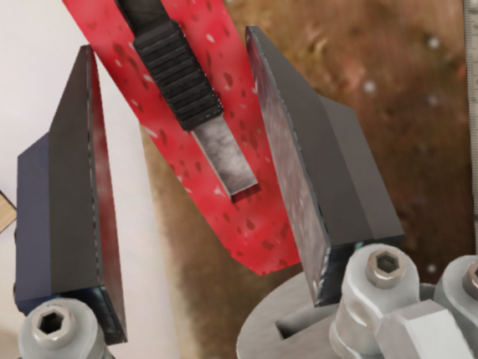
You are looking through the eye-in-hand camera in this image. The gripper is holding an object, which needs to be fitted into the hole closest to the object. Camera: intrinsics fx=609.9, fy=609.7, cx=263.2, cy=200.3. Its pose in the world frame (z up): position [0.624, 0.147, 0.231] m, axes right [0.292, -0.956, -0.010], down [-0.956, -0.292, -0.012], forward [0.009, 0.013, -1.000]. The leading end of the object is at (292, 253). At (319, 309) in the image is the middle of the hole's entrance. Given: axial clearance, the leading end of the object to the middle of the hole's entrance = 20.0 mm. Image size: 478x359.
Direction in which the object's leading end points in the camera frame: [0.38, 0.70, 0.60]
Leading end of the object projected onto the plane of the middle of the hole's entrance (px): (321, 309)
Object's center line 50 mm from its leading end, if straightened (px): (208, 93)
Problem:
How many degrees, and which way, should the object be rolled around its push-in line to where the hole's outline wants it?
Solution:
5° counterclockwise.
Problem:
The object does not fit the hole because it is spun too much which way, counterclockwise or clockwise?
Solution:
clockwise
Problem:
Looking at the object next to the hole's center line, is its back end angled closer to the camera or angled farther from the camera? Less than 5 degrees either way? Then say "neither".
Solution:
Closer
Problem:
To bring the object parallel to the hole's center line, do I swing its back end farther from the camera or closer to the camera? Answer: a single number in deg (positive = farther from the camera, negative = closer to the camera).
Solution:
+18
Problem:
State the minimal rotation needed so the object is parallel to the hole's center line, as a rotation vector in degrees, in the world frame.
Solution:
[-13, 13, -1]
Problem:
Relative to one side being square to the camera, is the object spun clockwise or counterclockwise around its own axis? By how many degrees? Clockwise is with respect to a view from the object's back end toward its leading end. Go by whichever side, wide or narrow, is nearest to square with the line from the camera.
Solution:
Clockwise, 5 degrees
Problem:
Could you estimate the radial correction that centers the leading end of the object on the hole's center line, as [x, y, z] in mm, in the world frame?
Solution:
[-0.2, 0.3, -0.3]
